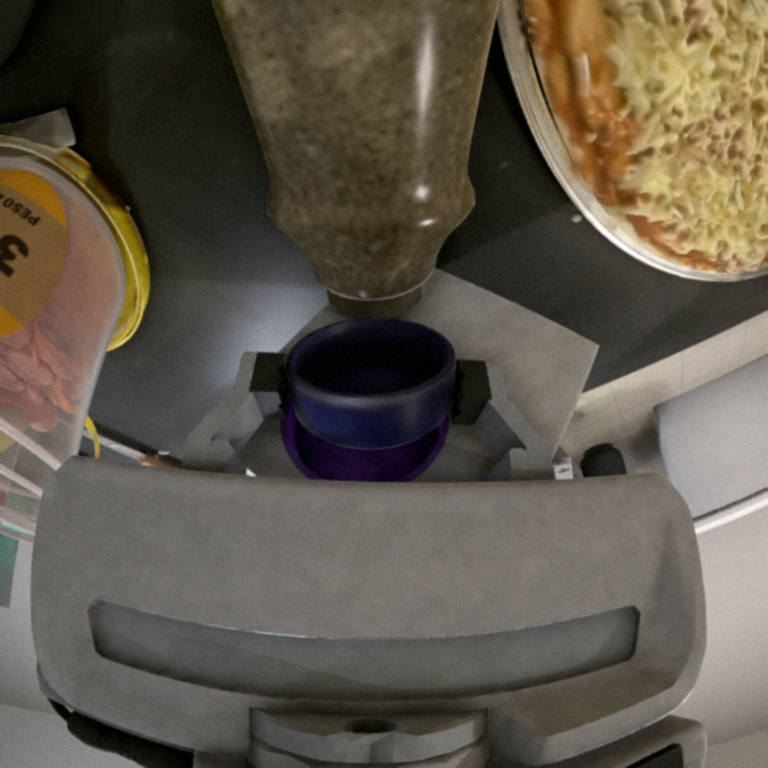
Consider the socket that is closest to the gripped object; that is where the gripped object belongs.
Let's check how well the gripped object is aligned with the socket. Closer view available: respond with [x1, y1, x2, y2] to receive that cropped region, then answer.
[200, 300, 490, 590]
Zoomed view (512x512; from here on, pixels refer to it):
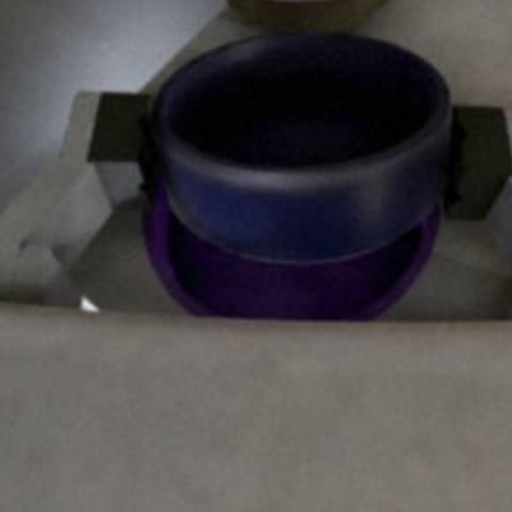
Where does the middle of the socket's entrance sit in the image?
(288, 199)
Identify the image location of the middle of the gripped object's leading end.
(305, 175)
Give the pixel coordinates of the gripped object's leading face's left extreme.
(169, 188)
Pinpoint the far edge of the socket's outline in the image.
(272, 91)
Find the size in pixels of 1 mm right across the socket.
4.6
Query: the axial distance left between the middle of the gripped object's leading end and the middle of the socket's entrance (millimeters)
11.2
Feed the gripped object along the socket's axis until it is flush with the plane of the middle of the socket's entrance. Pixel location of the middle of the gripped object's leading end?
(308, 201)
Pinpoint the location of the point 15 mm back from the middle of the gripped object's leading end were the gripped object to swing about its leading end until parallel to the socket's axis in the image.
(299, 134)
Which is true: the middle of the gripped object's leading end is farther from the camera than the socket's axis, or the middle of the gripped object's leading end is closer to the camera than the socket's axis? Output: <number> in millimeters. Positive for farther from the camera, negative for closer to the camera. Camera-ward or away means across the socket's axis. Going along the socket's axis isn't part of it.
-1.5
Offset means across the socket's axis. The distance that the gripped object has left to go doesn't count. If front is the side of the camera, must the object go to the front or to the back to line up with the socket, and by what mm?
To the back, 1.5 mm.
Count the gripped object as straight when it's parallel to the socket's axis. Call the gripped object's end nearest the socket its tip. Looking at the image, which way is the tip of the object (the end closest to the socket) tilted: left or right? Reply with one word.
left
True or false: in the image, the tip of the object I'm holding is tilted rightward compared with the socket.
False
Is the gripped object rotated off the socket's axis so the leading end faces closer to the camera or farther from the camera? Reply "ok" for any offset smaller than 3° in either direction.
Closer
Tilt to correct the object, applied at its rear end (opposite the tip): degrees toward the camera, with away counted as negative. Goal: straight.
24°
